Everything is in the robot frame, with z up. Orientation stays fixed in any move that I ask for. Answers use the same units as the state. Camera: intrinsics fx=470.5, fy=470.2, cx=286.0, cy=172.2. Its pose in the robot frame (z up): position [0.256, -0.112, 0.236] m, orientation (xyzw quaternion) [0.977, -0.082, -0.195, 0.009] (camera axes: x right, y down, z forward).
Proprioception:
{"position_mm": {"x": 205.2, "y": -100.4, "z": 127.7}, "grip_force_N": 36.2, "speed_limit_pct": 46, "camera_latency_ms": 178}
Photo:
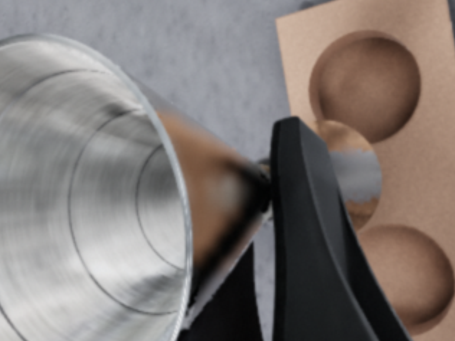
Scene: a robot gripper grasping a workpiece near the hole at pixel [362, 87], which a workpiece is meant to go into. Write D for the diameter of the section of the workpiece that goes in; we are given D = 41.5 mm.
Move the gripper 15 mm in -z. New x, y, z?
{"x": 205.2, "y": -100.4, "z": 112.7}
